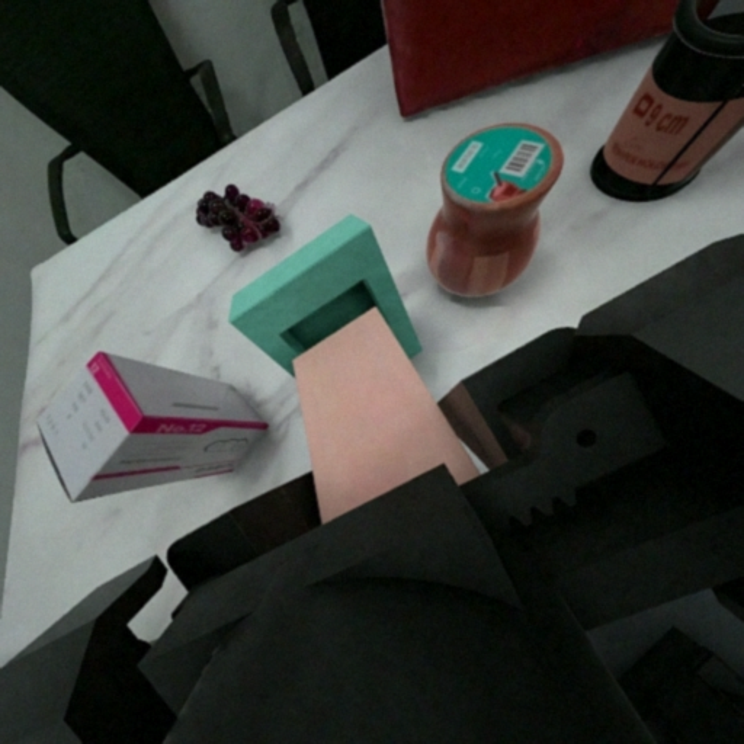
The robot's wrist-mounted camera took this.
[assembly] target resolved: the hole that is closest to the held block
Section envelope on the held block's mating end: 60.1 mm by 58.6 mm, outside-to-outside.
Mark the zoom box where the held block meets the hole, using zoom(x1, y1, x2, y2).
zoom(190, 200, 530, 540)
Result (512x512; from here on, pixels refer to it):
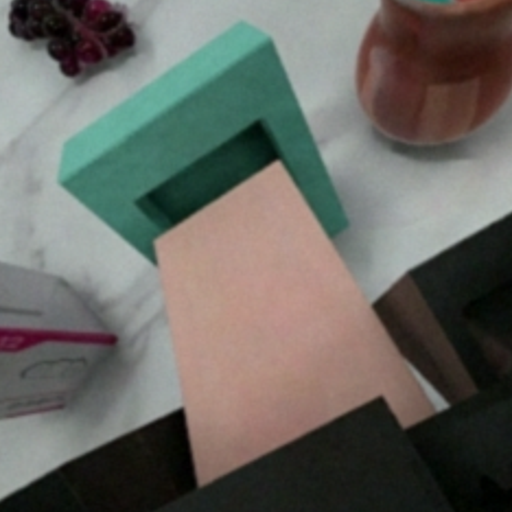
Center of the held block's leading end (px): (249, 238)
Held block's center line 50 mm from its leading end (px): (289, 331)
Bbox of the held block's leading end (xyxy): [152, 156, 326, 296]
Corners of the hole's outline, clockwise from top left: (132, 202), (264, 114), (316, 216), (214, 282)
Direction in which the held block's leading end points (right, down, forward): [-0.33, -0.72, 0.61]
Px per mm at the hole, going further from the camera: 1.9
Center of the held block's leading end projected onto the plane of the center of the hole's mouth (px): (244, 228)
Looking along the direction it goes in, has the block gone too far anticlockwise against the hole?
Yes
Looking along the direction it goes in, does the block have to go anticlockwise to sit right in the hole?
No
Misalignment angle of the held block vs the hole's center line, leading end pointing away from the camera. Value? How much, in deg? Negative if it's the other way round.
-7
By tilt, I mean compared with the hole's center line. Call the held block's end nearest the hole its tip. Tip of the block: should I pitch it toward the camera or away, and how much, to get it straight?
Away, 7°
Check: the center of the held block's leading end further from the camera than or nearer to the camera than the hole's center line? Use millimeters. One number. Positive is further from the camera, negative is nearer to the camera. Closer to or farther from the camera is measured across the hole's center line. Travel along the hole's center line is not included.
11.7
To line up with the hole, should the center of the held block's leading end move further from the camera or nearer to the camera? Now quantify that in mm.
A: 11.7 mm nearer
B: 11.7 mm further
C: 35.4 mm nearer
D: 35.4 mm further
A
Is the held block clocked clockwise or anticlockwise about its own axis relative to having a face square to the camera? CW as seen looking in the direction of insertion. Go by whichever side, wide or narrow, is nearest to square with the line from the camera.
Anticlockwise
